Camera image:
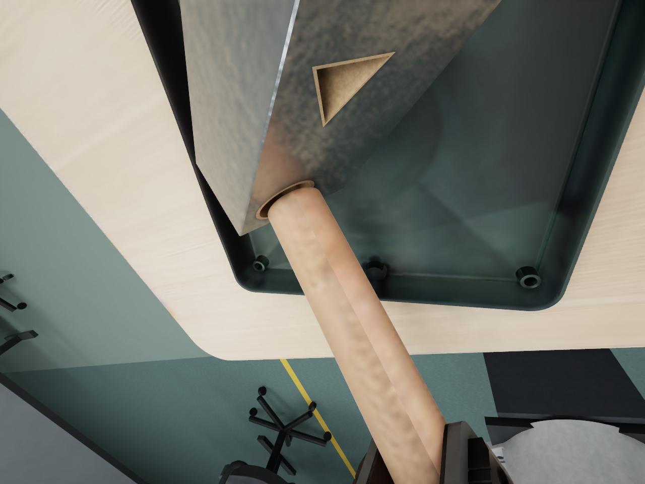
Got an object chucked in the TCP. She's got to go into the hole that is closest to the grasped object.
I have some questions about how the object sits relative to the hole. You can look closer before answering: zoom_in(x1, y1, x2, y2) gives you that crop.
zoom_in(190, 100, 450, 360)
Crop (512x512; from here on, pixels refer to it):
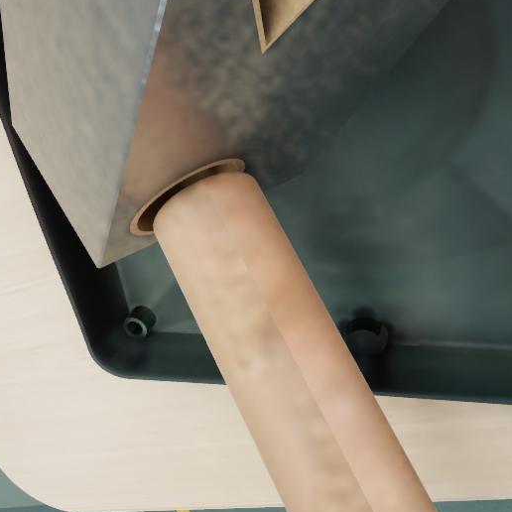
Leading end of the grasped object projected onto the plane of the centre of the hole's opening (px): (197, 193)
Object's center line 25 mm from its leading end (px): (248, 290)
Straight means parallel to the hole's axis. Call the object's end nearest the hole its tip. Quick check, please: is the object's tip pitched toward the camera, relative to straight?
No
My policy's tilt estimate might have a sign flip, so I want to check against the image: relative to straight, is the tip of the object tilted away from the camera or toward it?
The tip is tilted away from the camera.
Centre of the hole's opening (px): (188, 198)
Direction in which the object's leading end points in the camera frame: [-0.45, -0.86, 0.25]
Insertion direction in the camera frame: [-0.53, -0.84, 0.10]
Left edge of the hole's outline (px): (139, 229)
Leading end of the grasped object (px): (204, 204)
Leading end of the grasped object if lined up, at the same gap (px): (195, 209)
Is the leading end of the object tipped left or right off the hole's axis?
Right
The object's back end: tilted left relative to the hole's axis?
Yes
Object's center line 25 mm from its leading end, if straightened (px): (257, 288)
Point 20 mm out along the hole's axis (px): (230, 266)
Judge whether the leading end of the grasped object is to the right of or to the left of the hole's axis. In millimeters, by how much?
3 mm right
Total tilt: 10°
